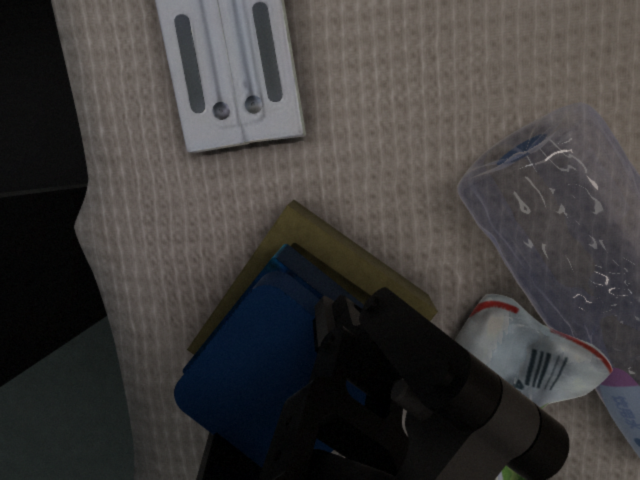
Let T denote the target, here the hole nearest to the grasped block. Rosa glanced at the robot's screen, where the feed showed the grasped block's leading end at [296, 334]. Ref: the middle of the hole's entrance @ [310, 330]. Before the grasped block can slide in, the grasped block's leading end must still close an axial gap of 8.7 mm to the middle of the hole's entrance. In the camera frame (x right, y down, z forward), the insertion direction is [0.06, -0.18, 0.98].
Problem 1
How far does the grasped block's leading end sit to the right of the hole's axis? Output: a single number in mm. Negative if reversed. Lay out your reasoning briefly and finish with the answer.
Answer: Leading end at [296, 334], hole at [310, 330]
Gap along the axis ≈ 8.7 mm
Pushed straight in, it lands at [298, 327]
Its miss has a component of 11.8 px to the left
Scale that way ≈ 1.98 px/mm
Offset = 11.8 / 1.98 = 6.0 mm
Final answer: -6.0
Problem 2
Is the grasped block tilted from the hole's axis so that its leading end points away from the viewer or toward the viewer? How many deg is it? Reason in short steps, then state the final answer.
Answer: Leading end at [296, 334]
50 mm back along its center line: [281, 379]
If it were straight, that would be at [282, 382]
The difference has a component of 2.6 px toward the viewer
At about 2.41 px/mm, that's 2.6 / 2.41 = 1.1 mm
Its tail end leans asin(1.1 / 50) = 1° that way, so its leading end points away from the viewer
Final answer: away, 1°
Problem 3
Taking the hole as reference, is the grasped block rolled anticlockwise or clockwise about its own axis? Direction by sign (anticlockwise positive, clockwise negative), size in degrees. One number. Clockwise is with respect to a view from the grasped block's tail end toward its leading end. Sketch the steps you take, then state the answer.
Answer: Across its leading end, its midline runs from [244, 293] to [348, 374]
Matched to the hole, that would run from [242, 296] to [350, 371]
So it's rolled about 3° clockwise
Final answer: -3
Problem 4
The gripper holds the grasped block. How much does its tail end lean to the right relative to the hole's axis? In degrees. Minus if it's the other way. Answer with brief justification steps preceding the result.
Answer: Leading end at [296, 334]
50 mm back along its center line: [281, 379]
If it were straight, that would be at [282, 382]
The difference has a component of 2.0 px to the left
At about 2.6 px/mm, that's 2.0 / 2.6 = 0.8 mm
Its tail end leans asin(0.8 / 50) = 1° that way, so its leading end points to the right
Final answer: -1
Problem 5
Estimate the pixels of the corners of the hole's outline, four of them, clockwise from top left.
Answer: [293, 241], [401, 317], [325, 413], [221, 342]
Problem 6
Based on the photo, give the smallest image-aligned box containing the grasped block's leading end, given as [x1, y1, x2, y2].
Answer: [206, 242, 390, 420]
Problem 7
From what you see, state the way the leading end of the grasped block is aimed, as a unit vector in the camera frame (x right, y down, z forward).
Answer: [0.07, -0.15, 0.99]
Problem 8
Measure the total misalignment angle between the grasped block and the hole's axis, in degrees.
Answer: 2°
